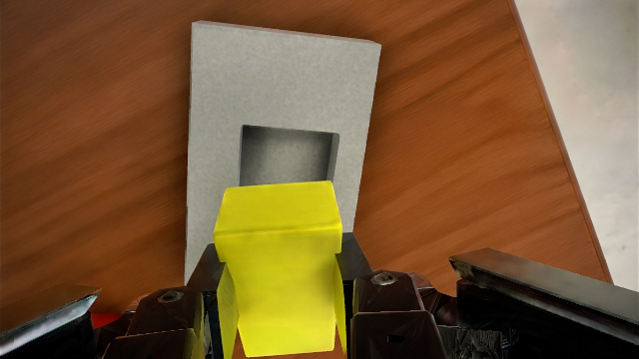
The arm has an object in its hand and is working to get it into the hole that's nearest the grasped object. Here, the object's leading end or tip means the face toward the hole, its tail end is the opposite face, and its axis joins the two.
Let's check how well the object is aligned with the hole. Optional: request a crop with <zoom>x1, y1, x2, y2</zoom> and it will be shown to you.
<zoom>60, 19, 400, 359</zoom>
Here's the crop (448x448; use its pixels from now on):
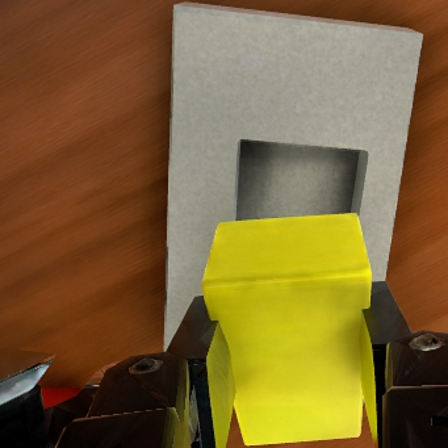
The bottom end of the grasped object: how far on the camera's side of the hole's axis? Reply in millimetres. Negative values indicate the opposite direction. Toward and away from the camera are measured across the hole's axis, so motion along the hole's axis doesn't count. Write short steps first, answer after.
Leading end at (296,333), hole at (293,258)
Gap along the axis ≈ 29.1 mm
Pushed straight in, it lands at (294,277)
Its miss has a component of 18.7 px away from the camera
Scale that way ≈ 3.37 px/mm
Offset = 18.7 / 3.37 = 5.5 mm
Answer: -5.5
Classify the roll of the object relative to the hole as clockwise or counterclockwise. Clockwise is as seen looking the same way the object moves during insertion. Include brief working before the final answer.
Across its leading end, its midline runs from (232,338) to (361,328)
Matched to the hole, that would run from (231,329) to (360,337)
So it's rolled about 9° counterclockwise
Answer: Counterclockwise
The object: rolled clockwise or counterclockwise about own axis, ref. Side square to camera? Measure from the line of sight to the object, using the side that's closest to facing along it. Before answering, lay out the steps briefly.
Across its leading end, its midline runs from (232,338) to (361,328)
Square to the camera, that would run from (231,335) to (361,331)
So it's rolled about 3° counterclockwise
Answer: Counterclockwise
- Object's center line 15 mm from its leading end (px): (297,375)
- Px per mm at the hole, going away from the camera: 3.4
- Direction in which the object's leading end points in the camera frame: [-0.07, -0.40, 0.91]
